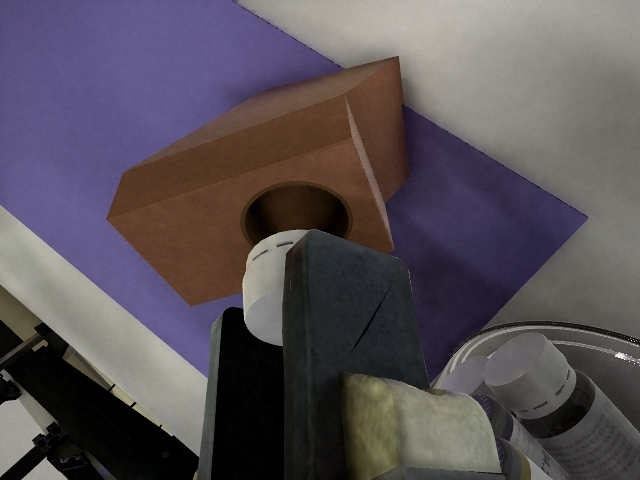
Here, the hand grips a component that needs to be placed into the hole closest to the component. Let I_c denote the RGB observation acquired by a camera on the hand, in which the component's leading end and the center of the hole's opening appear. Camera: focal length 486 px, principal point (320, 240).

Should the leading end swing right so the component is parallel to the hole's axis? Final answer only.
Yes
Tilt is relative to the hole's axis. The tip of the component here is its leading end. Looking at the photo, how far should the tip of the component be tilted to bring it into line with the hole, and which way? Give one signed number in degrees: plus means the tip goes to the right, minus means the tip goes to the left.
2°
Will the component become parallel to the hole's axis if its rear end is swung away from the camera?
No
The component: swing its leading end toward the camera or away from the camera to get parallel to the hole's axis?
Away
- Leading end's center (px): (297, 263)
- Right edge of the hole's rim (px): (348, 223)
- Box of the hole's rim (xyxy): [244, 184, 348, 259]
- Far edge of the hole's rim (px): (297, 259)
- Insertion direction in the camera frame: [-0.05, -0.72, 0.69]
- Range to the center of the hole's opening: 11.0 cm
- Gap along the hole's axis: 13.1 mm
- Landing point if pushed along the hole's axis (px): (295, 219)
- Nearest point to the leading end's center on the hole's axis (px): (298, 268)
